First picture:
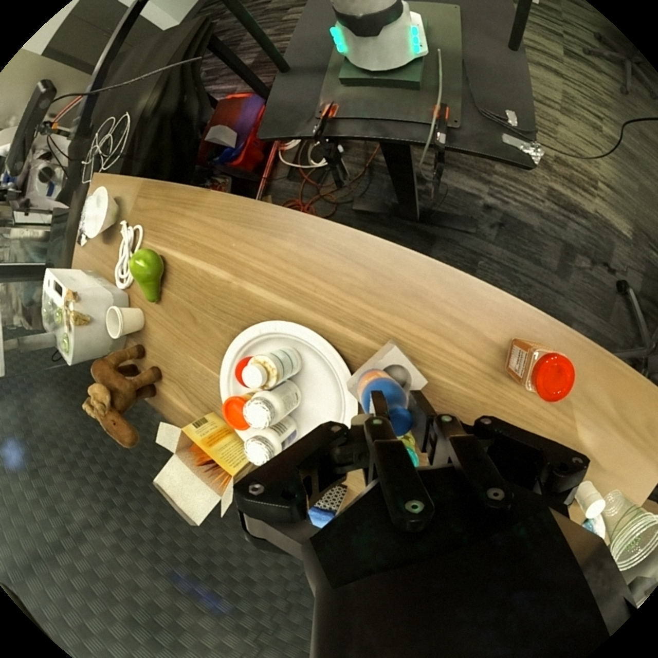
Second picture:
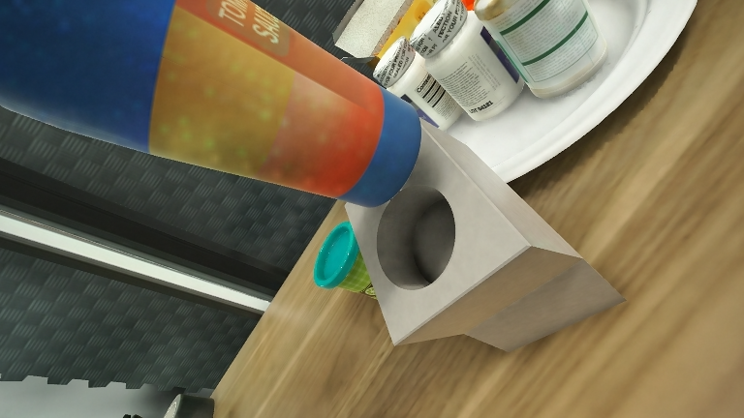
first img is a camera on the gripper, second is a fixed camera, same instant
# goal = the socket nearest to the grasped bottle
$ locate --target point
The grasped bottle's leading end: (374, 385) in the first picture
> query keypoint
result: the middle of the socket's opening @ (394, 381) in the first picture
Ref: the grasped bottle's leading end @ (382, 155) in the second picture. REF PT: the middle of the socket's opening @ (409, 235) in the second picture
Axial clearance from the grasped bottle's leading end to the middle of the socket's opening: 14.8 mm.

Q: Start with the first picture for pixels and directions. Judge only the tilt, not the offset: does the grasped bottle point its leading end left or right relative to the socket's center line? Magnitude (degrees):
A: 0°
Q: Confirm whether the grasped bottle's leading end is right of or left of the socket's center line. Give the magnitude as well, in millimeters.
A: Left, 22.3 mm
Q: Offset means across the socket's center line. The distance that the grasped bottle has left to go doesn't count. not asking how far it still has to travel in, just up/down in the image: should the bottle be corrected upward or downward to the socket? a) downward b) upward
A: b
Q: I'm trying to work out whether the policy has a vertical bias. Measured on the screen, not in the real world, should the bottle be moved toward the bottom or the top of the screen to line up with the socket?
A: Top
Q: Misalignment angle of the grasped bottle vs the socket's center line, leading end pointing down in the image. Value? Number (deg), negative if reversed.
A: 1
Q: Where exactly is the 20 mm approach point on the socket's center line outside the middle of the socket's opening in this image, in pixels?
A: (399, 385)
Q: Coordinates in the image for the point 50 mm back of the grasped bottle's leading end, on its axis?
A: (382, 398)
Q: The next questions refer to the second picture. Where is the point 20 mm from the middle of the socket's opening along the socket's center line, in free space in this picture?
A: (359, 226)
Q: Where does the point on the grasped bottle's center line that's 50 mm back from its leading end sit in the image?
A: (179, 70)
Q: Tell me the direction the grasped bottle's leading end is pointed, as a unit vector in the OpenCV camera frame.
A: [0.77, 0.19, 0.60]
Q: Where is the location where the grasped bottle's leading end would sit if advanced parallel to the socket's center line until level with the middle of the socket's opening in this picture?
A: (415, 169)
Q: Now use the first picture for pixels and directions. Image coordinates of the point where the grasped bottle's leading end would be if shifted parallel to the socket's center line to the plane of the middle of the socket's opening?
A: (372, 382)
